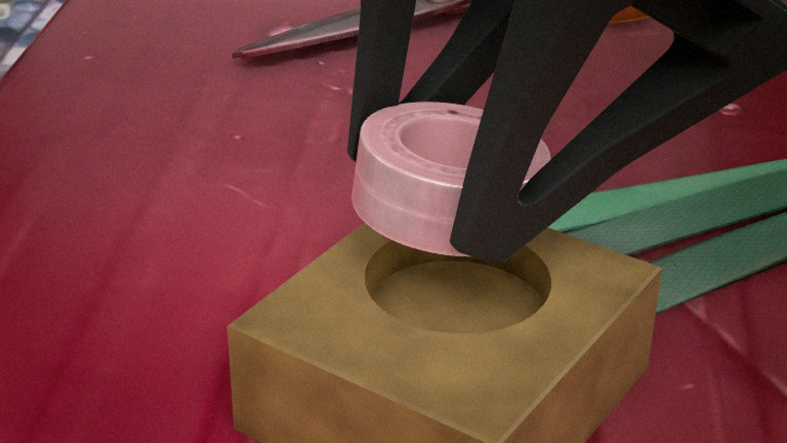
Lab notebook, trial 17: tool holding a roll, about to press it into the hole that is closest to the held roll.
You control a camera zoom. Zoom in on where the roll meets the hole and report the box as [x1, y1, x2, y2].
[250, 30, 600, 380]
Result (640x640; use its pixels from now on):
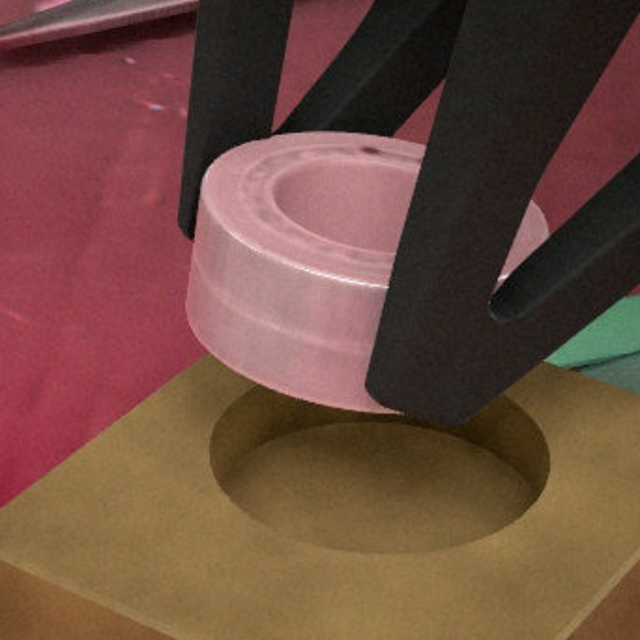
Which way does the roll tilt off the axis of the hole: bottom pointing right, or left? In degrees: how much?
left, 7 degrees
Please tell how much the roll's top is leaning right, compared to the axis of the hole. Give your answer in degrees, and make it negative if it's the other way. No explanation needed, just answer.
7
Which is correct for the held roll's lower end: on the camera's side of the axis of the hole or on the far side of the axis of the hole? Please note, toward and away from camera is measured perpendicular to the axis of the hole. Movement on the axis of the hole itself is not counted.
far side
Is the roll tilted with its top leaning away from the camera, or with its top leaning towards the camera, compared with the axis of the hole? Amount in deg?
away, 4 degrees
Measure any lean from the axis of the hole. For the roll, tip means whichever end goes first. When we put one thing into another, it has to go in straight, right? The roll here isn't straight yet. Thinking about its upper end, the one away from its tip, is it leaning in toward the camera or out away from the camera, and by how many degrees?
Out away from the camera, 4 degrees.
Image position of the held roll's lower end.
(355, 326)
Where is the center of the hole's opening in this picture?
(379, 451)
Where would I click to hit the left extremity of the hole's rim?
(208, 443)
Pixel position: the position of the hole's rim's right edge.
(550, 458)
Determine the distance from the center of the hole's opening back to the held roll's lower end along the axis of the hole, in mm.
17.3 mm
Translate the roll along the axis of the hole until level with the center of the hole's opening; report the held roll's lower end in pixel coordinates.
(350, 444)
